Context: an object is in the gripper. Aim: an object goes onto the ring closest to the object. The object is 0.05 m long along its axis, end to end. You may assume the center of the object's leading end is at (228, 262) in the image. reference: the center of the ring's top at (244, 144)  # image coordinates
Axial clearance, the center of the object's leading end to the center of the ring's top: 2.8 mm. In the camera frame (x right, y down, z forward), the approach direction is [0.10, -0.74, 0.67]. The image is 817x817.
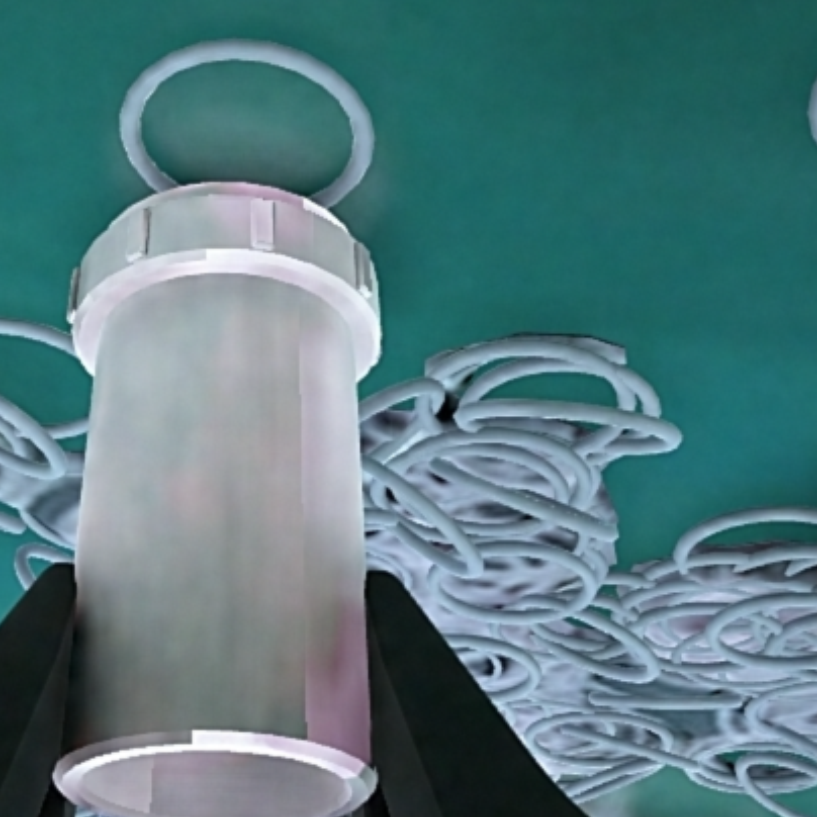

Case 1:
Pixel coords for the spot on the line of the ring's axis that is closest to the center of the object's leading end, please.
(241, 165)
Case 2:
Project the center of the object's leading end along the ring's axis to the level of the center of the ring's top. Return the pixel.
(231, 241)
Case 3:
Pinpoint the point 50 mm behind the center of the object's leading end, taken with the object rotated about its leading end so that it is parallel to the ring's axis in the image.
(159, 777)
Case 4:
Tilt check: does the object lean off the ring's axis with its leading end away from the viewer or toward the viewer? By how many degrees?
Toward, 1°
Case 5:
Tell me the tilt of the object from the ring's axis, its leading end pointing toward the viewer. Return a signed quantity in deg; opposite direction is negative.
1
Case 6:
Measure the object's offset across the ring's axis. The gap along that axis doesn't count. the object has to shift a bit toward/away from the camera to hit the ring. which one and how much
toward, 15 mm
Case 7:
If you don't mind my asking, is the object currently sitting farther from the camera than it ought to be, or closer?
farther
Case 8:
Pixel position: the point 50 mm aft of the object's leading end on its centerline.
(214, 786)
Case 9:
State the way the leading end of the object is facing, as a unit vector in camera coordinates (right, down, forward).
[0.02, -0.76, 0.65]
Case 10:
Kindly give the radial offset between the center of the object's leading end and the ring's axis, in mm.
15 mm
